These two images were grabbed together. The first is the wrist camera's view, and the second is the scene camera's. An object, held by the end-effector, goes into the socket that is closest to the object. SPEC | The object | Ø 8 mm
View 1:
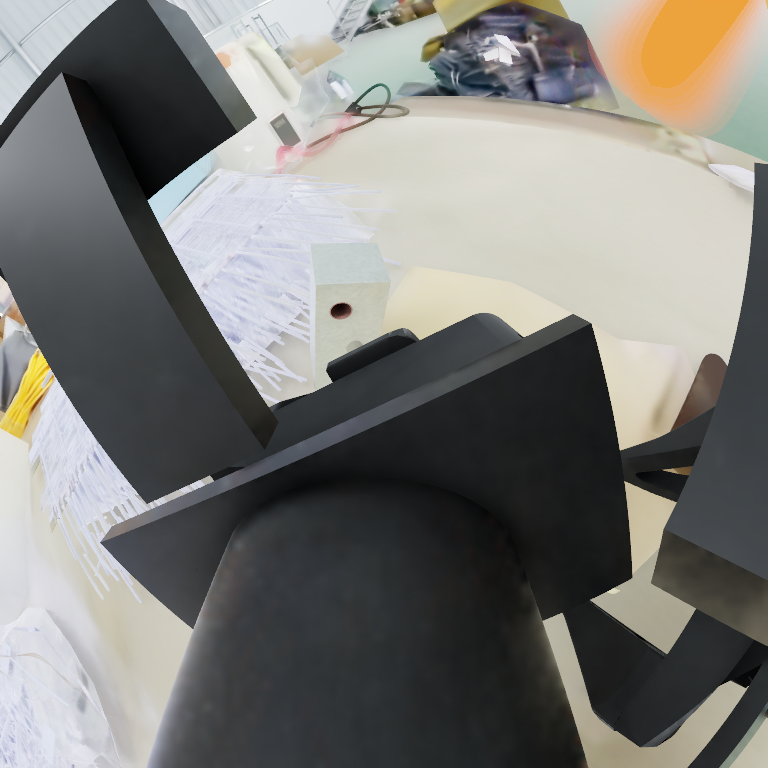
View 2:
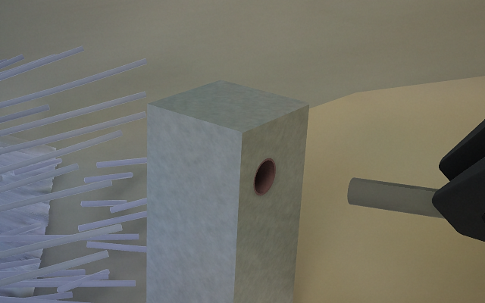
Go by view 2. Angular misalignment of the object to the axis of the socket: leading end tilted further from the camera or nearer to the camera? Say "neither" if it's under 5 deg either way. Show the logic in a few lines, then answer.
Leading end at [350, 190]
20 mm back along its center line: [419, 200]
If it were straight, that would be at [414, 211]
The difference has a component of 3.7 px further from the camera
At about 1.2 px/mm, that's 3.7 / 1.2 = 3.1 mm
Its back end leans asin(3.1 / 20) = 9° that way, so its leading end points nearer to the camera
So: Nearer
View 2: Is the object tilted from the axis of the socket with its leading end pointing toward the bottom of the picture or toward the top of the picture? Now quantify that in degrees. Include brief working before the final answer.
Leading end at [350, 190]
20 mm back along its center line: [419, 200]
If it were straight, that would be at [414, 211]
The difference has a component of 11.7 px toward the top of the picture
At about 3.57 px/mm, that's 11.7 / 3.57 = 3.3 mm
Its back end leans asin(3.3 / 20) = 9° that way, so its leading end points toward the bottom of the picture
So: Down, 9 deg
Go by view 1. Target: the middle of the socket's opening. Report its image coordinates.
[341, 311]
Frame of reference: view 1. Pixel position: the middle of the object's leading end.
[353, 346]
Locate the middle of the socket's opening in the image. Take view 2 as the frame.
[264, 176]
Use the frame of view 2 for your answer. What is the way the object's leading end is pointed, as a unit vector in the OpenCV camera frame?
[-0.91, -0.12, 0.39]
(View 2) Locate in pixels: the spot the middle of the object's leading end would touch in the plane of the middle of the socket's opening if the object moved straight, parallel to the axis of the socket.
[269, 164]
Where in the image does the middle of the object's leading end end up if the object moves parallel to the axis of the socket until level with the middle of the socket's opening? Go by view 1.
[345, 305]
